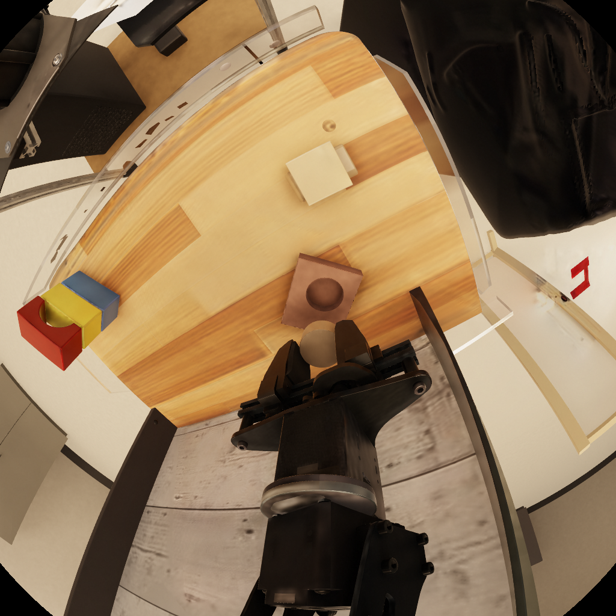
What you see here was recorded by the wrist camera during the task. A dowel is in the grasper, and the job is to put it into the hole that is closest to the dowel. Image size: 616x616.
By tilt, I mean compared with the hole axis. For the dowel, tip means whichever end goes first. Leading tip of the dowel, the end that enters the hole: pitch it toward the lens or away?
Toward the lens
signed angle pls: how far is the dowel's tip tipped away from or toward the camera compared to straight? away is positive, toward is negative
+10°
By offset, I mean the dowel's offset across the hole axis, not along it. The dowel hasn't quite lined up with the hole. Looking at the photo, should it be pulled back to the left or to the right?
It should be pulled back to the right.
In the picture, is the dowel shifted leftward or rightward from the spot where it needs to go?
It's shifted leftward.
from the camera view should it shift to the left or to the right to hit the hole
to the right
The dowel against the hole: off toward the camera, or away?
away
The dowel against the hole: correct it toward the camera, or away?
toward the camera
